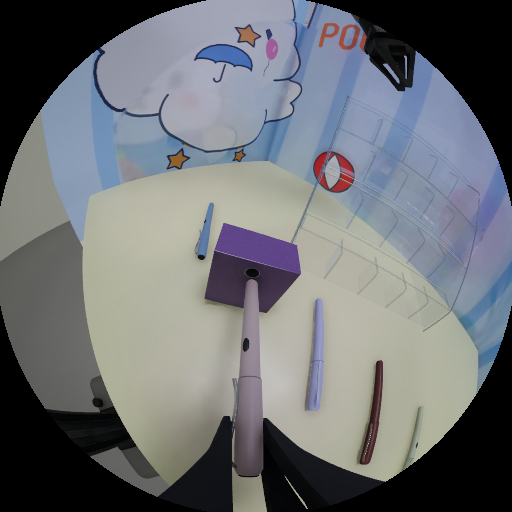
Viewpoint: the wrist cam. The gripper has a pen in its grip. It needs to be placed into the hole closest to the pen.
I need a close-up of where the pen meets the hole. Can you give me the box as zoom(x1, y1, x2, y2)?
zoom(200, 240, 300, 340)
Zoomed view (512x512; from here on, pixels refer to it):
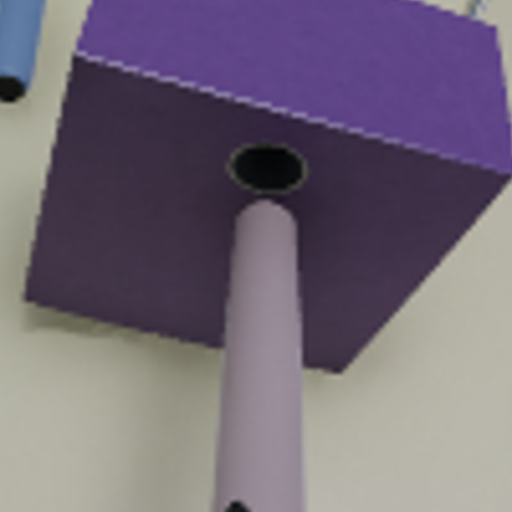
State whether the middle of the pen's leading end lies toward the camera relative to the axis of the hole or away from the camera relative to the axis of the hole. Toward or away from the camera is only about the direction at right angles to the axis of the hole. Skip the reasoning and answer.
Away
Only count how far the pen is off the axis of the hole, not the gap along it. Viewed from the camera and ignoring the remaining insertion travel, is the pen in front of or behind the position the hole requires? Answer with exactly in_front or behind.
behind
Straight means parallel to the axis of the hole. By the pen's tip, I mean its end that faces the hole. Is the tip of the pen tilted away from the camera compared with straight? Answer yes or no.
yes
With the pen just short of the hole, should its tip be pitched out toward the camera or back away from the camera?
Out toward the camera
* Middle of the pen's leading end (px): (265, 218)
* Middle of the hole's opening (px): (267, 168)
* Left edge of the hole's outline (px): (231, 165)
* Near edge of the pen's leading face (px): (267, 197)
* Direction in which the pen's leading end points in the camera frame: [0.00, -0.53, 0.85]
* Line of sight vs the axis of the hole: 51.1 degrees
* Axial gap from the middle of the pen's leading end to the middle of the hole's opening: 3.1 mm
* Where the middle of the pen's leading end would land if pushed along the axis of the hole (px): (266, 203)
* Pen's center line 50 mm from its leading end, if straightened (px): (239, 500)
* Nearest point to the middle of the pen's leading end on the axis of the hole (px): (266, 183)
